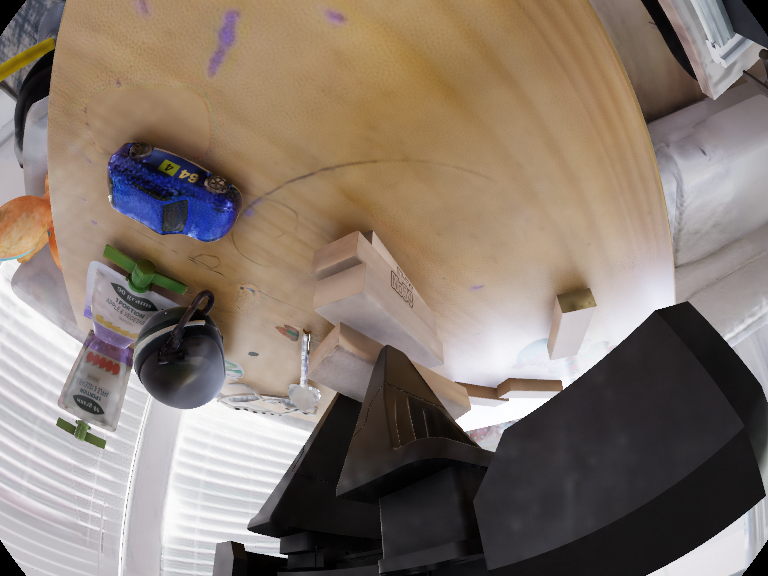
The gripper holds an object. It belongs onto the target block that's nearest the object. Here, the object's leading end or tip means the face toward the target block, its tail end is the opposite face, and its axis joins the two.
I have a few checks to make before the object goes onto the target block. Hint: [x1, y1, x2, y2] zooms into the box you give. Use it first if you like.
[210, 200, 480, 470]
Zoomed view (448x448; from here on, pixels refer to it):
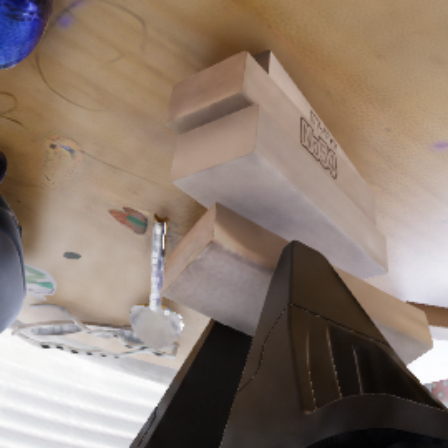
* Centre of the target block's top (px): (294, 236)
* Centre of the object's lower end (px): (305, 288)
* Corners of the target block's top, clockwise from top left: (166, 181), (255, 150), (390, 274), (319, 289)
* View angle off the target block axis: 62.6°
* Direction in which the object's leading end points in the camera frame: [-0.04, -0.54, 0.84]
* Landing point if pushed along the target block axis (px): (306, 253)
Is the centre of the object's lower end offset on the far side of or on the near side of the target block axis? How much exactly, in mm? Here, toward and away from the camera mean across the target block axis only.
10.4 mm to the far side
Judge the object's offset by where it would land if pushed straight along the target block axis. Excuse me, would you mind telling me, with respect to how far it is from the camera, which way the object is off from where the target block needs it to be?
Too far from the camera
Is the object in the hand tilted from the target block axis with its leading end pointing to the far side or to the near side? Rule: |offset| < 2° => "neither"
Far side
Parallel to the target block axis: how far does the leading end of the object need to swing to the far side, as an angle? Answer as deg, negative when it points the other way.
-20.0
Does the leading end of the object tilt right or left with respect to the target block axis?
Left
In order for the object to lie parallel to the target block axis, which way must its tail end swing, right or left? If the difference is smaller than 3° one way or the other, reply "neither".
Left
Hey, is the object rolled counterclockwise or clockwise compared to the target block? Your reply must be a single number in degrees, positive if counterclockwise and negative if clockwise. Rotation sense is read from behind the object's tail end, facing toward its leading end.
+20.4
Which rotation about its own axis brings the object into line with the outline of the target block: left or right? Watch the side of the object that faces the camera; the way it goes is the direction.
Right
